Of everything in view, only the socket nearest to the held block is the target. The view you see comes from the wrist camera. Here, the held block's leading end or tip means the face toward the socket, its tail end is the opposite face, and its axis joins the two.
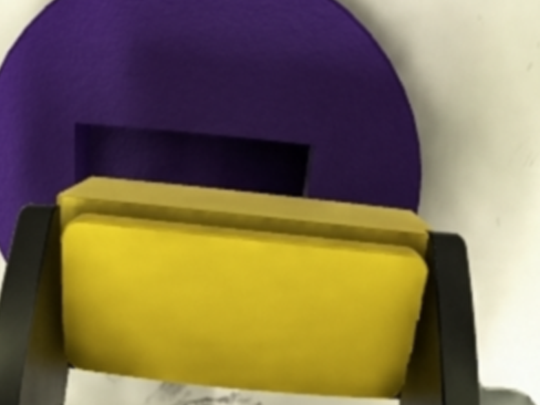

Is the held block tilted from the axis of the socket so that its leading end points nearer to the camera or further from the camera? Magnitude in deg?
further, 9 degrees

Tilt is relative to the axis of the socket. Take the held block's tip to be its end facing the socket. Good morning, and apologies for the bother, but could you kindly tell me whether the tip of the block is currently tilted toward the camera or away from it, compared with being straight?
Away

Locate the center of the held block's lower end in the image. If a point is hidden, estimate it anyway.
(243, 270)

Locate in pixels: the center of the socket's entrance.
(187, 193)

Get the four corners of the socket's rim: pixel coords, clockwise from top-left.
(74, 122), (315, 145), (298, 260), (76, 237)

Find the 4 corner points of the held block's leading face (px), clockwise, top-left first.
(91, 176), (411, 210), (384, 353), (89, 324)

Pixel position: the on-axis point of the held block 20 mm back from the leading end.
(239, 309)

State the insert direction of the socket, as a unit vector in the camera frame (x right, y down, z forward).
[-0.05, -0.40, 0.91]

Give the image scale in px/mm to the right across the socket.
3.6

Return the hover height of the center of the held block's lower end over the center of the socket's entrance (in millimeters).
46.2 mm

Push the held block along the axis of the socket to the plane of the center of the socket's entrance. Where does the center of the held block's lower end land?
(251, 193)
